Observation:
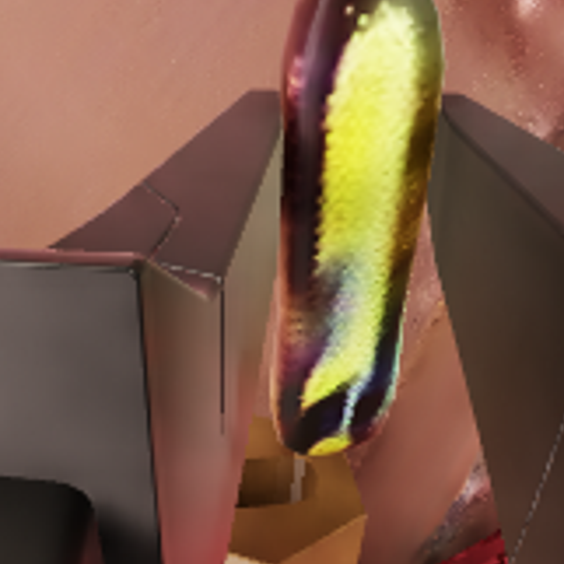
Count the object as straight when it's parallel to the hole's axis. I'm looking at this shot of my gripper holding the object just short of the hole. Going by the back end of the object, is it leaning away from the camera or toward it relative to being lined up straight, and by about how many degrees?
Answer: Toward the camera, 14°
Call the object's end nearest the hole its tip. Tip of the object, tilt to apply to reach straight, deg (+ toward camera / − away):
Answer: 14°
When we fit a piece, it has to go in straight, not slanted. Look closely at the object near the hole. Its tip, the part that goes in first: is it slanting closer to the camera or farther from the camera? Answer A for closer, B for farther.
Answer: B
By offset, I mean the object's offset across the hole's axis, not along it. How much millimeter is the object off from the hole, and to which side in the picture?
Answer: 10.9 mm to the right
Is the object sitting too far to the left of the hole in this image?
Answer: No
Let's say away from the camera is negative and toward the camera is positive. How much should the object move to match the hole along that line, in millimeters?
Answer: +7.4 mm
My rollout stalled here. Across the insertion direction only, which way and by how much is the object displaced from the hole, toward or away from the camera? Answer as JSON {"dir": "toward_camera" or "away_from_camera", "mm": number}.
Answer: {"dir": "away_from_camera", "mm": 7.4}
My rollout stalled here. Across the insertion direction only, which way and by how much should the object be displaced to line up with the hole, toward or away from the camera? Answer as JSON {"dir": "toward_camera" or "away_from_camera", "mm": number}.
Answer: {"dir": "toward_camera", "mm": 7.4}
